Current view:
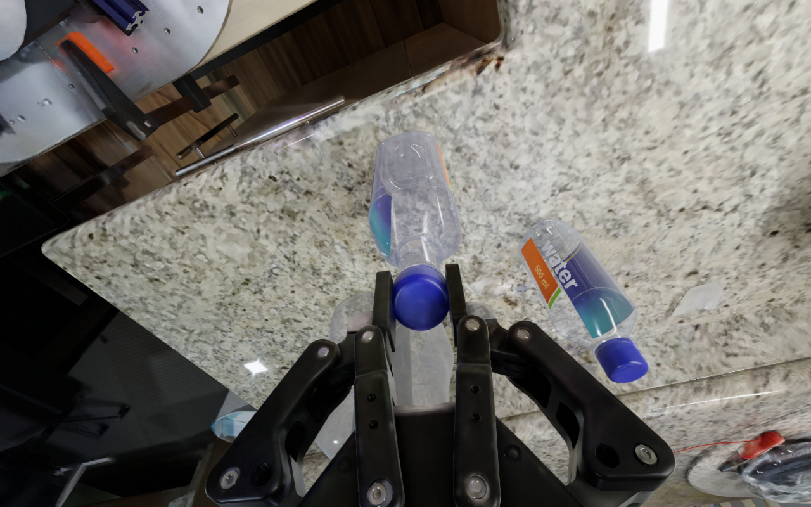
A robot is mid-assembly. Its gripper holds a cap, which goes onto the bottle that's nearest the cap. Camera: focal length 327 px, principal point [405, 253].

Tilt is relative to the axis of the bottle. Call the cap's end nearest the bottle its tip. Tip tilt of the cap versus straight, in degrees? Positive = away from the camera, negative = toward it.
+27°

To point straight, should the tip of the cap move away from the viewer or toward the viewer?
toward
